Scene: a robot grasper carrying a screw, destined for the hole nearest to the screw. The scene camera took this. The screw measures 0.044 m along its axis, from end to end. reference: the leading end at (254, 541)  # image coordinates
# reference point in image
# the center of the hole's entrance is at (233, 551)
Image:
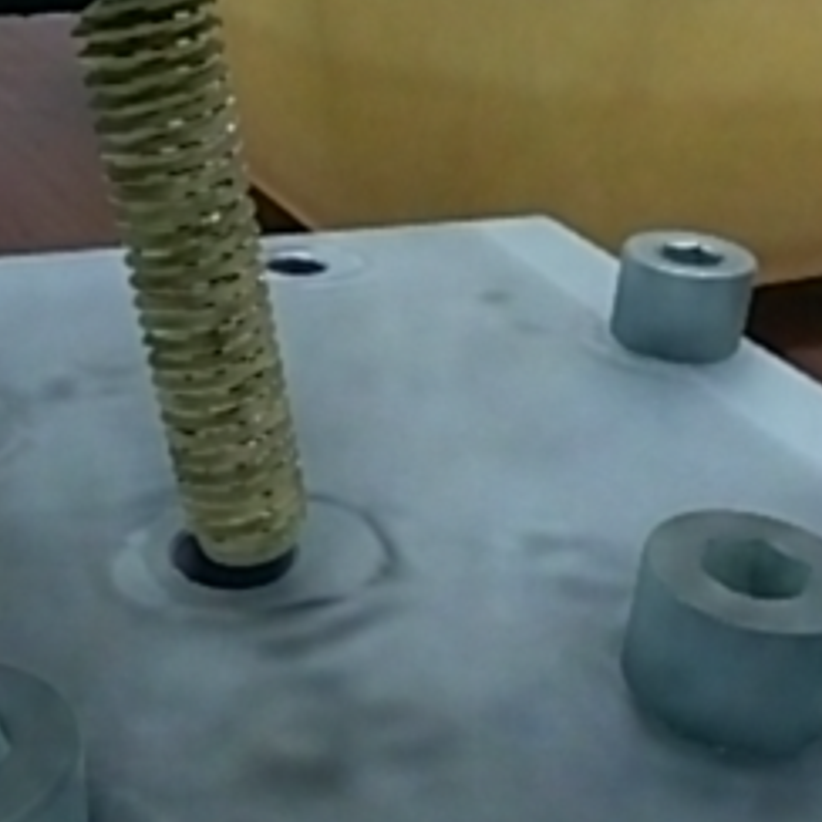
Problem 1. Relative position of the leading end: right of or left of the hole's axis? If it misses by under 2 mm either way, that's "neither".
neither
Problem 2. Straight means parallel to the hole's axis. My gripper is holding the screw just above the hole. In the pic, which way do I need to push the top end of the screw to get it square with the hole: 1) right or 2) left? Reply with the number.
1
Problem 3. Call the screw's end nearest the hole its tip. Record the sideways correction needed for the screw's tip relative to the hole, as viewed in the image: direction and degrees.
Left, 11°
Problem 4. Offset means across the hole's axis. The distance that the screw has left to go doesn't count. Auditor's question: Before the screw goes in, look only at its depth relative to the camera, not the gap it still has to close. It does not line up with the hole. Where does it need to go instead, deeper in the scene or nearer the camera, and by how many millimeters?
Deeper in the scene, 2.3 mm
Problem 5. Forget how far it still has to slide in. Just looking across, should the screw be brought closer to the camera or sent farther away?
farther away
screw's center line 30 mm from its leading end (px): (156, 67)
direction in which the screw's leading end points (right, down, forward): [0.13, 0.88, 0.45]
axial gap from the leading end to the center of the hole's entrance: 2.4 mm
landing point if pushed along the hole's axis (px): (253, 571)
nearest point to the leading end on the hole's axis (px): (234, 521)
